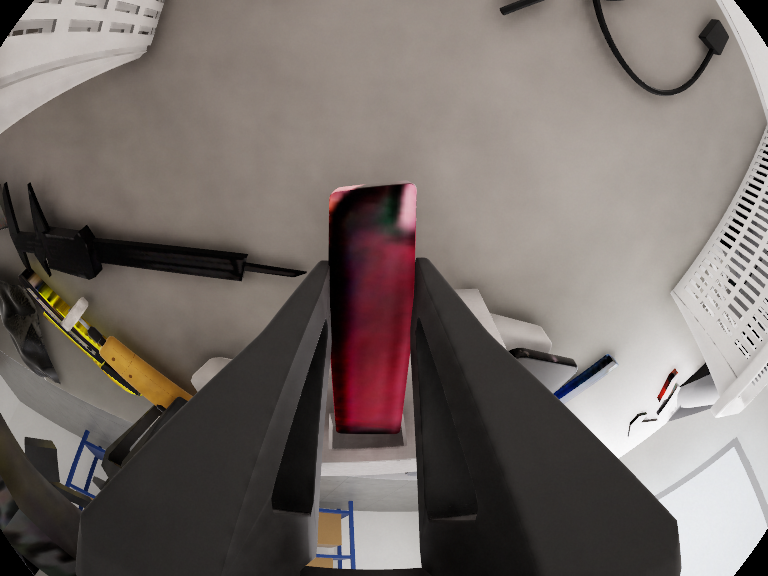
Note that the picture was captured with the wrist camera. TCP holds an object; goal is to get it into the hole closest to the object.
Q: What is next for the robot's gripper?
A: Swing the object's tail end 14° to the near side, pivoting on its leading end. Twist it 3° counterclockwise, as seen from its tail end. Then slide it straight in.
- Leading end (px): [368, 425]
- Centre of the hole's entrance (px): [367, 429]
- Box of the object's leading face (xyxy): [336, 415, 399, 435]
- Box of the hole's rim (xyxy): [328, 409, 407, 449]
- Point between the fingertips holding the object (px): [372, 276]
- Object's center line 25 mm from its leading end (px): [367, 373]
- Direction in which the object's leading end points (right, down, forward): [-0.03, 0.92, 0.40]
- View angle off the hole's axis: 27°
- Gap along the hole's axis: 3.3 mm
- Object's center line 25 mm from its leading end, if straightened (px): [366, 387]
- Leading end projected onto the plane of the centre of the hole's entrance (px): [368, 429]
